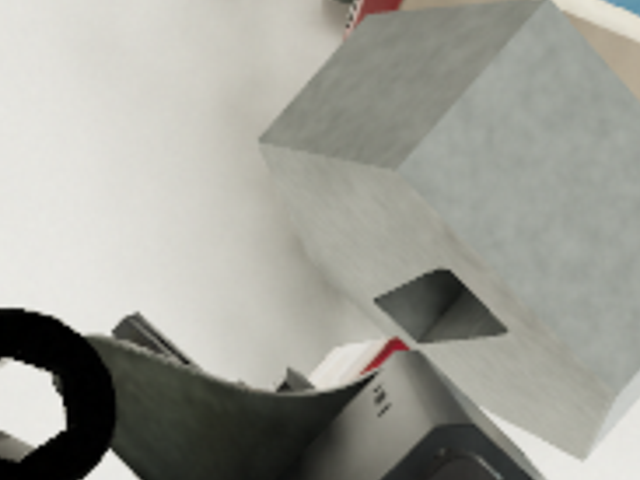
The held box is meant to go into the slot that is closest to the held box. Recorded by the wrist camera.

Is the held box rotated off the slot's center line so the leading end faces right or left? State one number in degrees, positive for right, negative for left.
0

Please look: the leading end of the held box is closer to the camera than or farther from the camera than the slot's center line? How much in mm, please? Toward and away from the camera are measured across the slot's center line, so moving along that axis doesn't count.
Can't tell exactly from this view: somewhere between 8.0 mm closer and 8.0 mm farther. A closer look or another angle would help.
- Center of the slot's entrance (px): (428, 313)
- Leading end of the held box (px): (383, 360)
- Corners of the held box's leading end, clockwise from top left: (337, 344), (397, 332), (449, 384), (374, 379)
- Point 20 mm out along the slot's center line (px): (382, 366)
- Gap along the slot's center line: 19.3 mm
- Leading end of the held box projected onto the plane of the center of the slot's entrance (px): (429, 308)
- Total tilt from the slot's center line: 1°
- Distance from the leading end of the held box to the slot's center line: 4.6 mm
